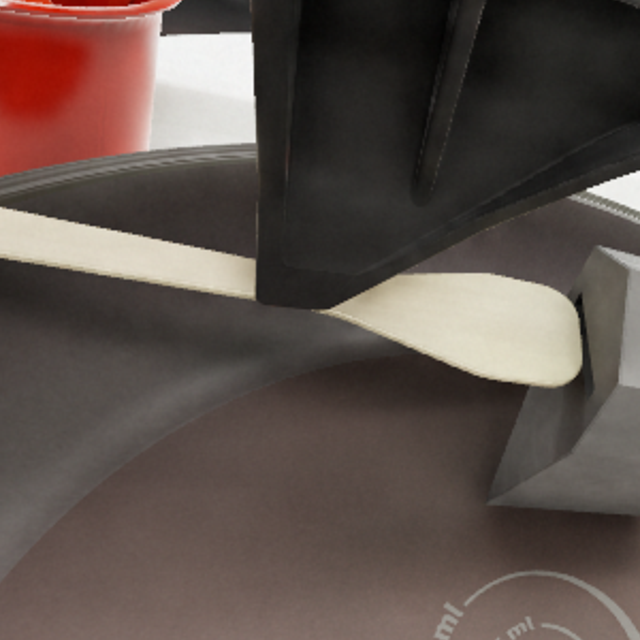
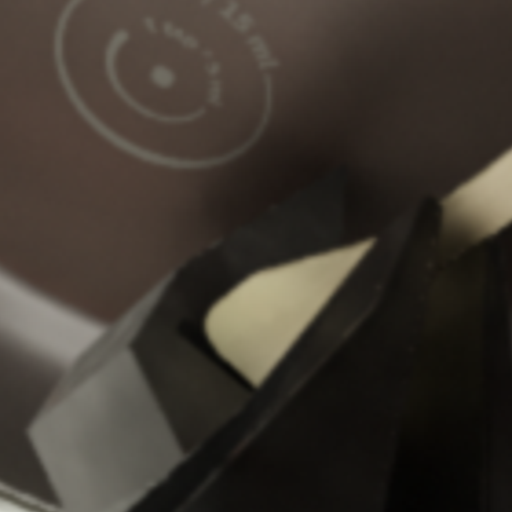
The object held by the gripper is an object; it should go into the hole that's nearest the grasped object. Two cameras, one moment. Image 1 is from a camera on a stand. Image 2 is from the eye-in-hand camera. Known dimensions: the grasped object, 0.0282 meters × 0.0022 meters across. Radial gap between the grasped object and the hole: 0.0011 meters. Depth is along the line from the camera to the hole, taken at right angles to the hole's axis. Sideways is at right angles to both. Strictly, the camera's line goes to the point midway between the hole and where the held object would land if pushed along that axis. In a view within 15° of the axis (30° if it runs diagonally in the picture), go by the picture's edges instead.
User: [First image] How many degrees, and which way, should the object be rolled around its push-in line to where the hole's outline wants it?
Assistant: 4° counterclockwise.
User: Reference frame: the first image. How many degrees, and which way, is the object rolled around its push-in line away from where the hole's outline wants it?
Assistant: 4° clockwise.
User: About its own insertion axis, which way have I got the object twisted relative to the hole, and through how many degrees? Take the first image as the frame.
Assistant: Clockwise, through 4 degrees.
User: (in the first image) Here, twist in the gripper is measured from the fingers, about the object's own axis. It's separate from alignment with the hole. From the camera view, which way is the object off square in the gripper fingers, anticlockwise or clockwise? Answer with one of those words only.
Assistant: clockwise
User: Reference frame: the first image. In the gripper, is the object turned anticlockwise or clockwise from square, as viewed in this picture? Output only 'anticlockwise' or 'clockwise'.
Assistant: clockwise
